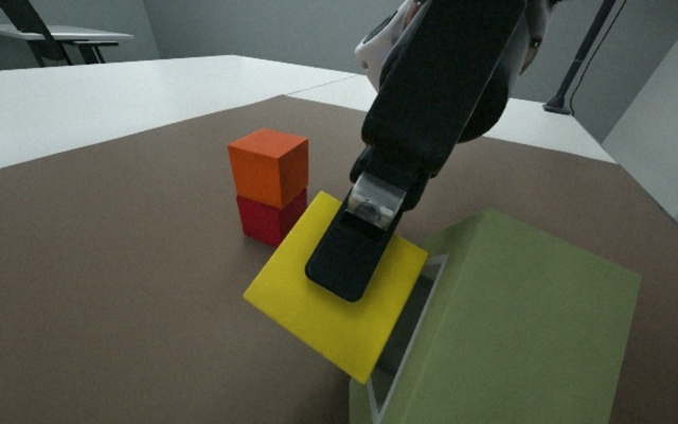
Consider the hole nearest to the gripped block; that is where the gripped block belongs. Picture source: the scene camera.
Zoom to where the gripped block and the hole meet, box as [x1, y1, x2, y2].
[230, 144, 510, 424]
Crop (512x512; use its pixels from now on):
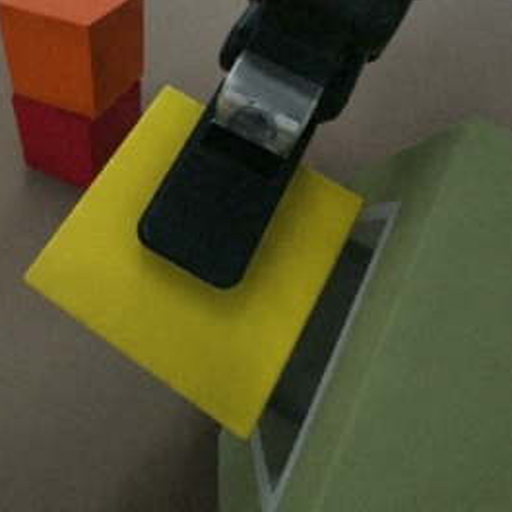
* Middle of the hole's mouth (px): (307, 323)
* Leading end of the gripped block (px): (286, 310)
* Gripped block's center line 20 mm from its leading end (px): (213, 262)
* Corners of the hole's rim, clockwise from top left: (326, 227), (388, 218), (272, 497), (251, 396)
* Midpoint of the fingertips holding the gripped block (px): (177, 283)
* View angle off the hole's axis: 77 degrees
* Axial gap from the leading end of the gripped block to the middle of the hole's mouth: 5.3 mm
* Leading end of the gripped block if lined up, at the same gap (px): (286, 312)
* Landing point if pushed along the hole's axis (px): (307, 321)
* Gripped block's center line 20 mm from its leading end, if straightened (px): (209, 268)
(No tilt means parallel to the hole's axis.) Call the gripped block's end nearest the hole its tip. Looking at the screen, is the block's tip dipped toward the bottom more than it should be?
Yes
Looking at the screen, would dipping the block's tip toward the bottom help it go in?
No
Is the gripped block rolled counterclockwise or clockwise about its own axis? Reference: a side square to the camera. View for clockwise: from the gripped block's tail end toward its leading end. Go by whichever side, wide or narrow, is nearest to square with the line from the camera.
Counterclockwise
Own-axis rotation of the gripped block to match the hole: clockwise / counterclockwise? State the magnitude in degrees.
9 degrees clockwise
